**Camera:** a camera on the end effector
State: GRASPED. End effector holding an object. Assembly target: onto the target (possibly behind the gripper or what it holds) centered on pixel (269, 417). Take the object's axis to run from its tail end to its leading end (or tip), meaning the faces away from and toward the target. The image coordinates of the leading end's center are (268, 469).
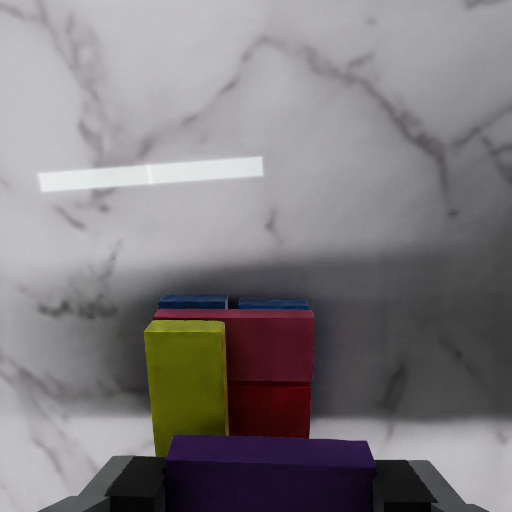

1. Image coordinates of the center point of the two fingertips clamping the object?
(268, 486)

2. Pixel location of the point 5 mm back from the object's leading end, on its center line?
(268, 490)

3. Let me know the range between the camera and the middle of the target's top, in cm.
10.7 cm

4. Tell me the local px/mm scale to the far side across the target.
3.1

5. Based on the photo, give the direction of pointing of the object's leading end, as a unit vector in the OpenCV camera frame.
[0.03, -0.30, 0.95]

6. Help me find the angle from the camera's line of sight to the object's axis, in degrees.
49

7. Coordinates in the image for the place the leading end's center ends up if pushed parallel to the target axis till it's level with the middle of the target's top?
(268, 416)

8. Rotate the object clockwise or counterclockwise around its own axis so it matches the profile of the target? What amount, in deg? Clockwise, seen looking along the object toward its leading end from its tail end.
1° counterclockwise

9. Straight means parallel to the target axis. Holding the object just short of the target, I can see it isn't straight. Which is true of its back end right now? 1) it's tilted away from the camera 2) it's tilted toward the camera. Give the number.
1

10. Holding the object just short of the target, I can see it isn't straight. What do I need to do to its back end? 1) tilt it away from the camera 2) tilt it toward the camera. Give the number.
2

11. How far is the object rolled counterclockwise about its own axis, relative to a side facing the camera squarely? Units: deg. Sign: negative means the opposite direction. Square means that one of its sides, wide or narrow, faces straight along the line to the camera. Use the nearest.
-1

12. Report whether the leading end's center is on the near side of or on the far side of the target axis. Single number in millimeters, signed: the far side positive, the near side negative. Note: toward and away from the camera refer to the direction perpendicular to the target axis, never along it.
-0.3

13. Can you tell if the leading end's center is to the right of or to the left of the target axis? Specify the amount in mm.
0.2 mm left

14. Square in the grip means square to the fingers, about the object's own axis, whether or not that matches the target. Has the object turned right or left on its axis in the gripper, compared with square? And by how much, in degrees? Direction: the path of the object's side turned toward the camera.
2° right
